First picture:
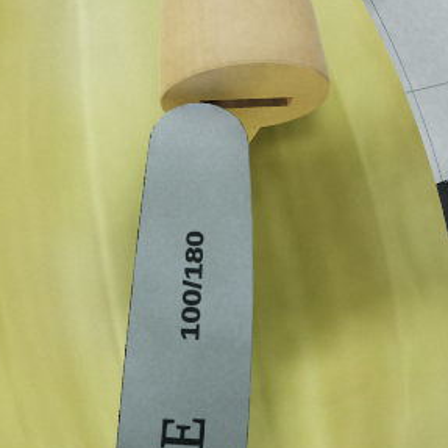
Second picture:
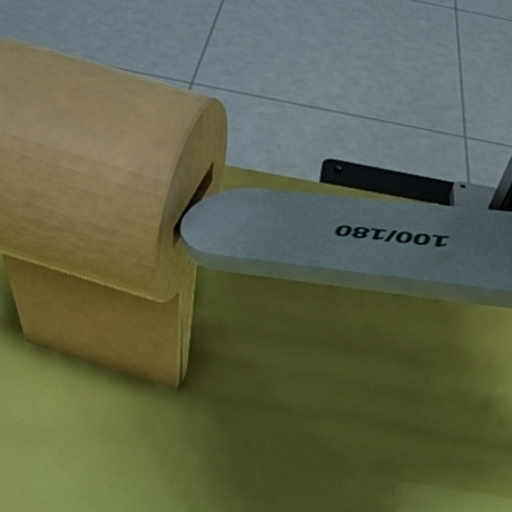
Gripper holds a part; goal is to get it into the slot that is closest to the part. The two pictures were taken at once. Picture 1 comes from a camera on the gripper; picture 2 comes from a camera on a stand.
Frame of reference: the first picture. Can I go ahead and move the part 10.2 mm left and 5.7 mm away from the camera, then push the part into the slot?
No. That move goes the wrong way. Tilt the part's tail end 16.5 degrees away from the camera, pivoting on its leading end. Move the part 10.2 mm right and 5.7 mm away from the camera. Then slide it straight in.
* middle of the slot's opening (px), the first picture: [246, 103]
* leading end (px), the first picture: [199, 107]
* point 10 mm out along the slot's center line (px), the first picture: [249, 146]
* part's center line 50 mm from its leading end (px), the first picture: [188, 366]
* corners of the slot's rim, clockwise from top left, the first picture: [199, 100], [293, 97], [288, 105], [199, 109]
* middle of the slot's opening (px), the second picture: [193, 203]
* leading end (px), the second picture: [186, 221]
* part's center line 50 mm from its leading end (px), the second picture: [477, 253]
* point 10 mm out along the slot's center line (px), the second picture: [244, 218]
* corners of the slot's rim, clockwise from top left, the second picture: [213, 160], [211, 181], [172, 250], [173, 228]
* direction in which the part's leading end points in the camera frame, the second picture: [-0.94, -0.14, 0.30]
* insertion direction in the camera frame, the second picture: [-0.95, -0.30, 0.05]
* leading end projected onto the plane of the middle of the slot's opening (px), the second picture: [173, 218]
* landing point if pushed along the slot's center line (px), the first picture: [199, 96]
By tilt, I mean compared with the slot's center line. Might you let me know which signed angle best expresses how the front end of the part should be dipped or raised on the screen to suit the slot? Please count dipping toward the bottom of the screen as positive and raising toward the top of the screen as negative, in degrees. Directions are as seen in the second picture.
-9.7°
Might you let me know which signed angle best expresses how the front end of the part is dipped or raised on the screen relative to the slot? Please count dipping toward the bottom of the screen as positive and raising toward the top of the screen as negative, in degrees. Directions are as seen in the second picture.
+9.7°
